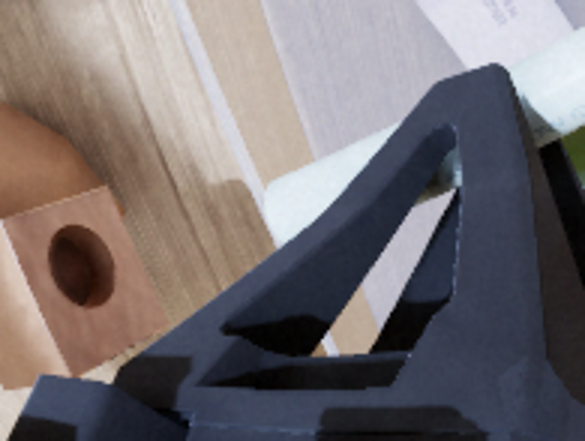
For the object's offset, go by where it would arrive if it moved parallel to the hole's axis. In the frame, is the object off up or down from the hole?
down
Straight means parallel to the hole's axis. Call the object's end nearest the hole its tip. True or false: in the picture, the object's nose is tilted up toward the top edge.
False
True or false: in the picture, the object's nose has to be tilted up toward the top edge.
True
